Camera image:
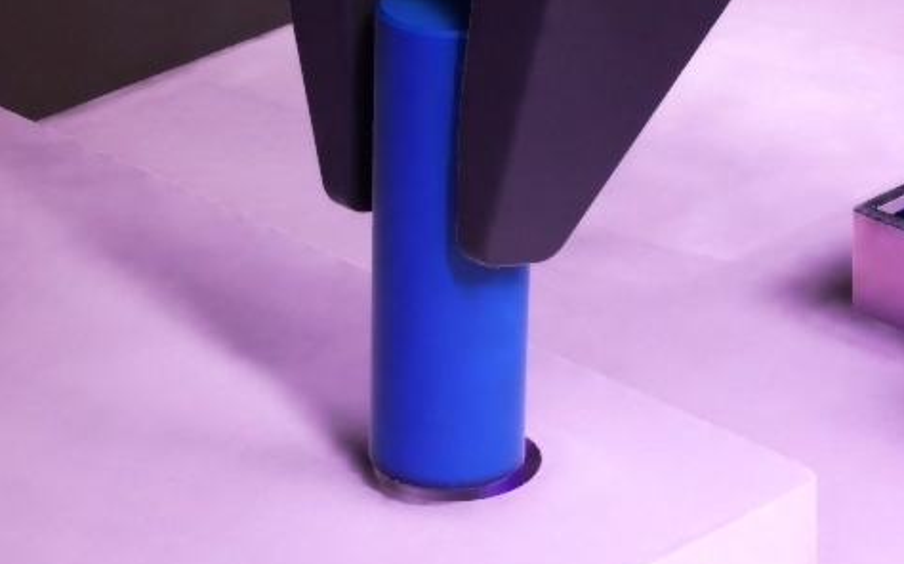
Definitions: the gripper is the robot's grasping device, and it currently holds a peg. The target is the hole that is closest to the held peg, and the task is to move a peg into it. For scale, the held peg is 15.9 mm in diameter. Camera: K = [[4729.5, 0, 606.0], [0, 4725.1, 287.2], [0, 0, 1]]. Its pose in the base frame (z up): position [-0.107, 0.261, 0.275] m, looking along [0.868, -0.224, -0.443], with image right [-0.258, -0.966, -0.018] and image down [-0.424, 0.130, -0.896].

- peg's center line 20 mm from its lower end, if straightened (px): (440, 283)
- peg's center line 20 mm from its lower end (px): (450, 280)
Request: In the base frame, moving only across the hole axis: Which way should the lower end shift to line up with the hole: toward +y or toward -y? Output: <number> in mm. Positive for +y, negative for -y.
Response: -1.7
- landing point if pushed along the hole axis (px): (447, 475)
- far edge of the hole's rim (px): (455, 420)
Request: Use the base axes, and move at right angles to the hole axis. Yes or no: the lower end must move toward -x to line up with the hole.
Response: no
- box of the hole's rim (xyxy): [373, 420, 540, 500]
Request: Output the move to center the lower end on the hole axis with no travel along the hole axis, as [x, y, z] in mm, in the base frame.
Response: [2.9, -1.7, 0.0]
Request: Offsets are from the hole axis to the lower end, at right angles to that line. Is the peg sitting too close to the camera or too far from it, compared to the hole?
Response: Too close
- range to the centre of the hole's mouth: 48.7 cm
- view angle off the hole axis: 62°
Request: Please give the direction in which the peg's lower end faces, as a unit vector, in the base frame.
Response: [-0.03, 0.06, -1.00]
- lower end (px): (446, 459)
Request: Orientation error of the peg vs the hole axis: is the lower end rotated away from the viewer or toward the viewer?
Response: toward
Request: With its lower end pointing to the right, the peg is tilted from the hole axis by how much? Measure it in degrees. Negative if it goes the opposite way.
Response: -3
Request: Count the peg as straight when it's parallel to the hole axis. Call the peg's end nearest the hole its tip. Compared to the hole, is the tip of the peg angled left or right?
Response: Left.
